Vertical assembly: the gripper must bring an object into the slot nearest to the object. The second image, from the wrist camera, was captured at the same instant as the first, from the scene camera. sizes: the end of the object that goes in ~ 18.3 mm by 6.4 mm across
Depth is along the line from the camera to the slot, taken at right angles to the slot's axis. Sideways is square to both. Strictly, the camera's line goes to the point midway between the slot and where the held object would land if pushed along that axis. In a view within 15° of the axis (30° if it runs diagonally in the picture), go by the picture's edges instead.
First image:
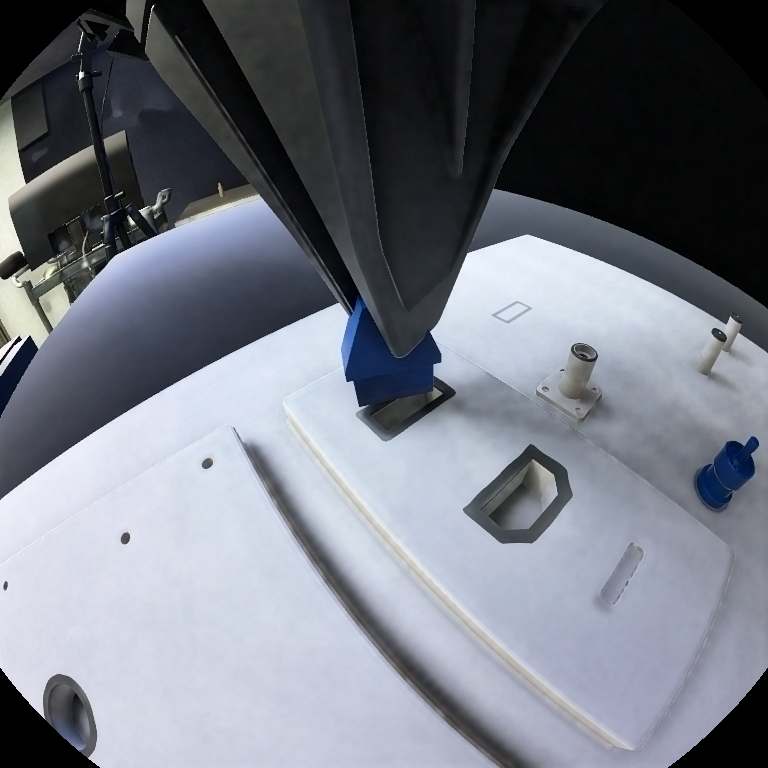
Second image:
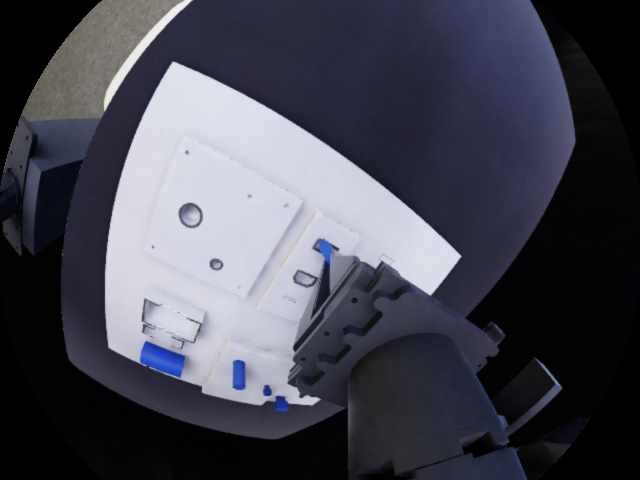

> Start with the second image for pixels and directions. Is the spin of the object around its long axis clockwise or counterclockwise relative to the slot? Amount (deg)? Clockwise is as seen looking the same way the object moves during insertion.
clockwise, 26 degrees
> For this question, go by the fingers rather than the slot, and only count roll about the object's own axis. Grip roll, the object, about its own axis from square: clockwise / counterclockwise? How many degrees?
clockwise, 28 degrees
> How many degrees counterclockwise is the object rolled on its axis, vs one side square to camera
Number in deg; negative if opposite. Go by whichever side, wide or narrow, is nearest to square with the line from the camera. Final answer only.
4
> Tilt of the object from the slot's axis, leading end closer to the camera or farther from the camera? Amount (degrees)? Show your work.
If it were straight, the object would be seen about 31° from end-on
It's seen about 30° from end-on
Its tail end leans 31 - 30 = 1° closer to the camera, so its leading end points farther from the camera
Final answer: farther, 1 degree
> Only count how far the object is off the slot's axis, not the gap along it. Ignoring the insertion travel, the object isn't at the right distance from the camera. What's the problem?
It's too close to the camera.
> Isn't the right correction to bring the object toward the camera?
No
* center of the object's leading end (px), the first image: x=393, y=390
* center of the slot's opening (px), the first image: x=407, y=403
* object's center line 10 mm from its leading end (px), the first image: x=390, y=358
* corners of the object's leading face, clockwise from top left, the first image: x=355, y=389, x=426, y=374, x=433, y=391, x=358, y=407
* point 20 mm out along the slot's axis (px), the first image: x=404, y=337
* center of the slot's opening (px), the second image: x=325, y=248
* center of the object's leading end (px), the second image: x=326, y=248
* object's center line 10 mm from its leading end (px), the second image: x=329, y=253
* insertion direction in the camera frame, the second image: [-0.22, -0.42, 0.88]
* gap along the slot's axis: 4.7 mm
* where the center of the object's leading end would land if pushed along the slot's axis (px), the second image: x=324, y=245
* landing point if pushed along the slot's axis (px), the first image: x=395, y=403
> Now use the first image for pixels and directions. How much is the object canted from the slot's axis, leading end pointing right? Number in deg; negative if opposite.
1
